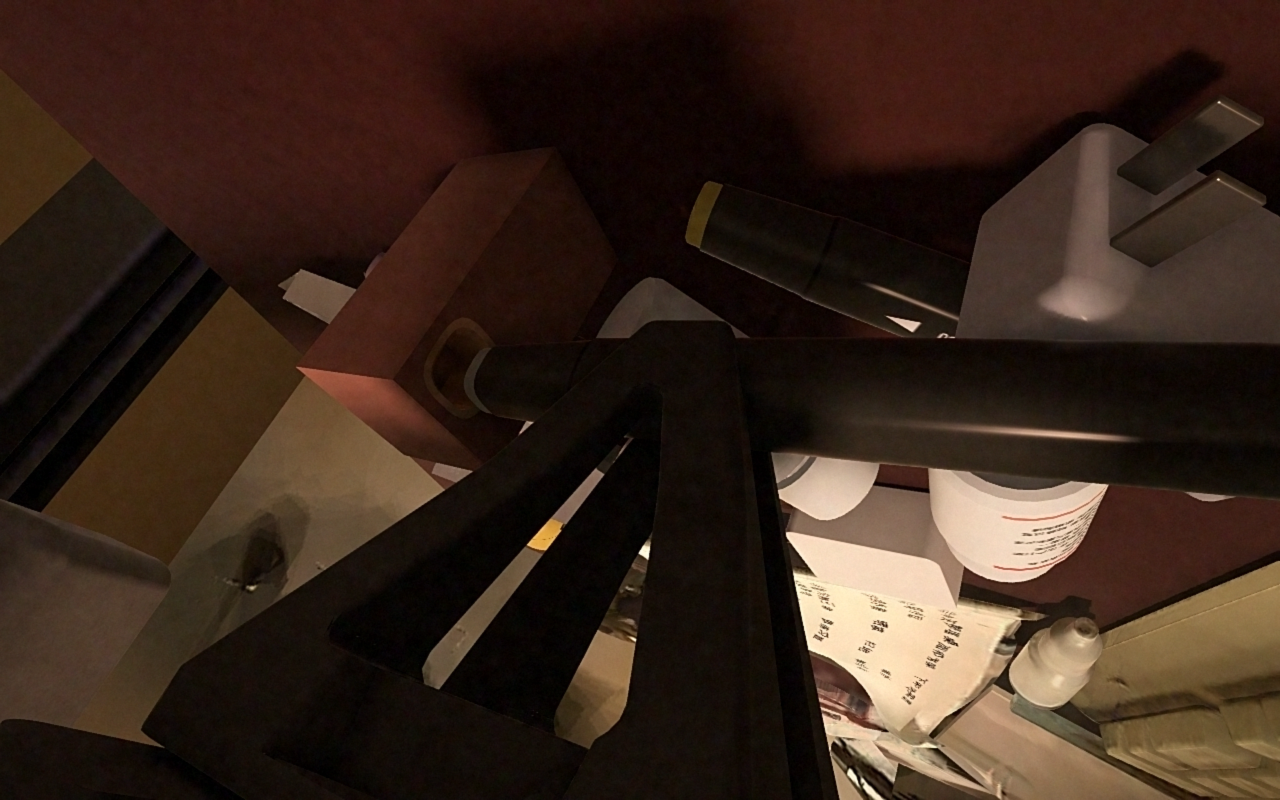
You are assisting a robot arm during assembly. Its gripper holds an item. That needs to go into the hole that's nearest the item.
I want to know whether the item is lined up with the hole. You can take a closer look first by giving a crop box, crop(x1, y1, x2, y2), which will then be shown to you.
crop(390, 300, 580, 490)
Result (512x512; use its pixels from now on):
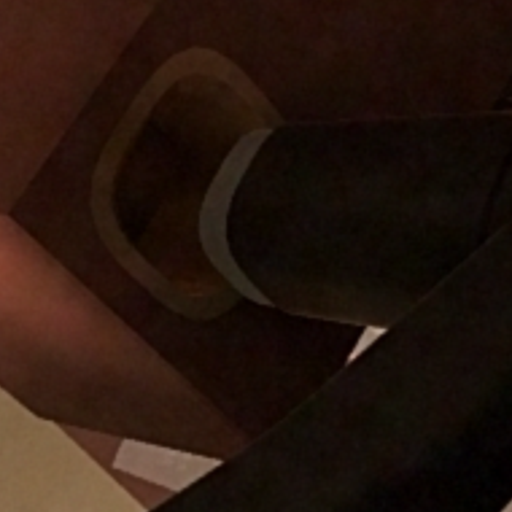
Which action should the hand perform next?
Swing the item's rear end 3° down in the image and 3° toward the camera, pivoting on its leading end. Move the item 2 mm up in the image and 3 mm toward the camera. Then guide it straight in.
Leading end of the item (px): (256, 217)
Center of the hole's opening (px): (203, 185)
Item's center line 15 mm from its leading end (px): (425, 226)
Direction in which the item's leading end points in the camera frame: [-0.87, -0.06, 0.50]
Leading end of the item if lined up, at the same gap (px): (232, 188)
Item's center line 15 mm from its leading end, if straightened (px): (417, 237)
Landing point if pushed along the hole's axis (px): (227, 213)
